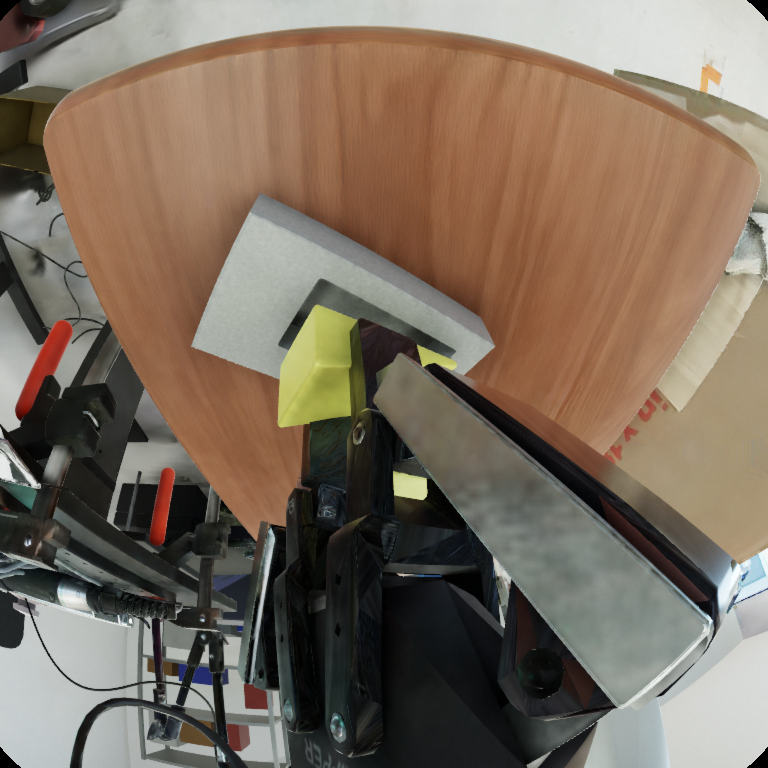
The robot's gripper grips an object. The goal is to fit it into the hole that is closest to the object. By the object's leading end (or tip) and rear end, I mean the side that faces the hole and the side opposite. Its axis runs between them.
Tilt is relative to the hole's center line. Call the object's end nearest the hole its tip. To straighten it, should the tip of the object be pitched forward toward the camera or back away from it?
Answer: The tip should be pitched back away from the camera.
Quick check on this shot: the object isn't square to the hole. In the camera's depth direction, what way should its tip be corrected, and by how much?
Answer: Away from the camera, 2°
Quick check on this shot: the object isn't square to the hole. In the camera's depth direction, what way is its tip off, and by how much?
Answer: Toward the camera, 2°
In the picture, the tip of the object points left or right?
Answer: left
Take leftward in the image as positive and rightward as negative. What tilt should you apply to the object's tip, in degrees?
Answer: -2°
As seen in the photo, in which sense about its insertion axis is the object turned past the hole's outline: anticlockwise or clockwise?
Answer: anticlockwise
